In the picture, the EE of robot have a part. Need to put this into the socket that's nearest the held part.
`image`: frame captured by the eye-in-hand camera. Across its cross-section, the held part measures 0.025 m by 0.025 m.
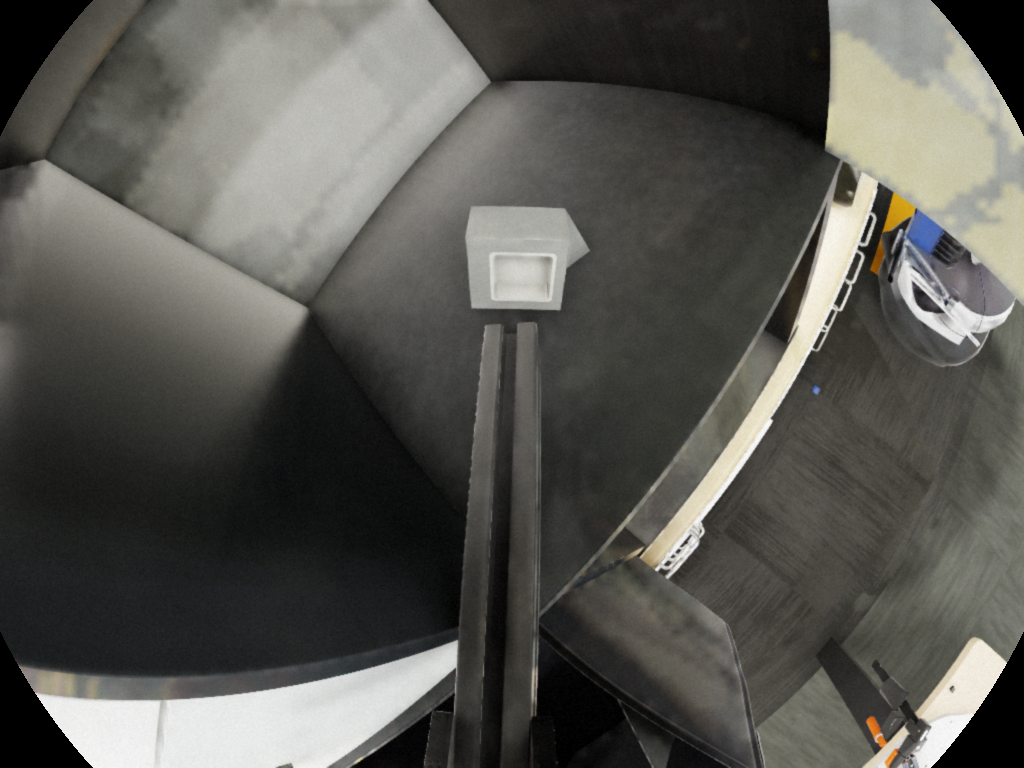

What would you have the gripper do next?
Turn the part 8 deg clockwise, as seen from its back end. Move the part 4.1 mm to the right and 17.3 mm nearer to the camera. Then slide it straight in.
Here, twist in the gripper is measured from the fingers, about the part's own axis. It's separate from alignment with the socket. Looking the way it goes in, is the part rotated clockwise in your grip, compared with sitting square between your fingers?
No
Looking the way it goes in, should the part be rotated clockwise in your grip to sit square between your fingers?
Yes
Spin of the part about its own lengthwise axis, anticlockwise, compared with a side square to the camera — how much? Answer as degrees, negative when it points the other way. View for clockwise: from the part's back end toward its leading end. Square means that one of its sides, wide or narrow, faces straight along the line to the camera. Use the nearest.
9
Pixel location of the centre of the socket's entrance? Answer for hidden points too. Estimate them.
(522, 278)
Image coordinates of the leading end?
(513, 340)
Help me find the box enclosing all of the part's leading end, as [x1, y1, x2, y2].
[484, 321, 540, 357]
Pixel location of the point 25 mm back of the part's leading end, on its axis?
(511, 381)
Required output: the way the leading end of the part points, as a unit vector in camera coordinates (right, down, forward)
[0.03, -0.82, 0.57]
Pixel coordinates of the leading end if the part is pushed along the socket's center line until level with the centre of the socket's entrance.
(514, 302)
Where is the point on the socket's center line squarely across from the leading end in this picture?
(522, 316)
